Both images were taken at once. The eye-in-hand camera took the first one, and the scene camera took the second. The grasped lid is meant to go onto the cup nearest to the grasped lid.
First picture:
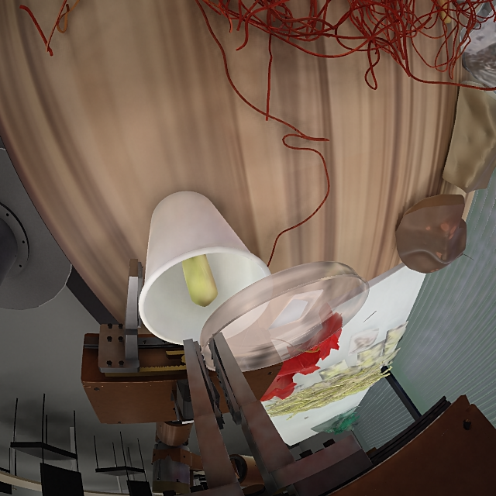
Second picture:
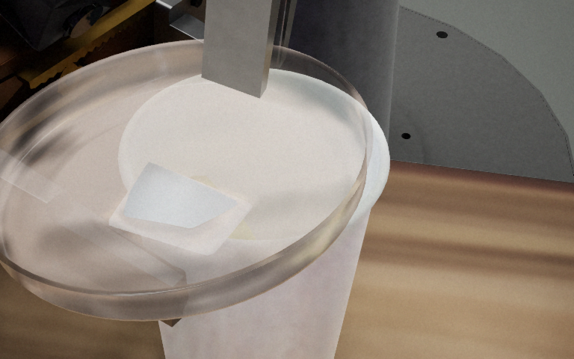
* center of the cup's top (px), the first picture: (209, 306)
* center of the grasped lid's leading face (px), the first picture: (282, 317)
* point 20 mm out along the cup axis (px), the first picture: (219, 337)
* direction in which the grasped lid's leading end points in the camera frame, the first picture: [-0.32, -0.69, 0.65]
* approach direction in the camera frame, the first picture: [-0.34, -0.56, 0.76]
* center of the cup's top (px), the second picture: (254, 147)
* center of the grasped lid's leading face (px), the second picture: (178, 186)
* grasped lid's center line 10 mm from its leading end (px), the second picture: (170, 152)
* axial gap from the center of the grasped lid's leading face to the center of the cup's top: 14.1 mm
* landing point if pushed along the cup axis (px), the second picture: (180, 229)
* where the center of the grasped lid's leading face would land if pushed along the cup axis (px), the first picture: (271, 298)
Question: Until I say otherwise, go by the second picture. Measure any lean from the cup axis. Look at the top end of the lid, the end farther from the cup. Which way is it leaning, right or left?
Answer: Left
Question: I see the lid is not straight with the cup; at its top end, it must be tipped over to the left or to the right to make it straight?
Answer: It must be tipped to the right.
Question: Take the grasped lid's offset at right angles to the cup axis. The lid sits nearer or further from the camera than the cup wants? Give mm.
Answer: Nearer, 29.5 mm.
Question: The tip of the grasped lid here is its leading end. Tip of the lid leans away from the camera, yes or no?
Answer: No
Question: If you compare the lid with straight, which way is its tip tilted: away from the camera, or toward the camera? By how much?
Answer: Toward the camera, 4 degrees
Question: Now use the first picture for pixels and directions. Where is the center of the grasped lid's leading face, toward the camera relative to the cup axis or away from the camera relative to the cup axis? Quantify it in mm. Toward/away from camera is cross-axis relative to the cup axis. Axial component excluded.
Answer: 15.0 mm away
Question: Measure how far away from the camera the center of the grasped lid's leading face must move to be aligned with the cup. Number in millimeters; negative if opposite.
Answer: -15.0
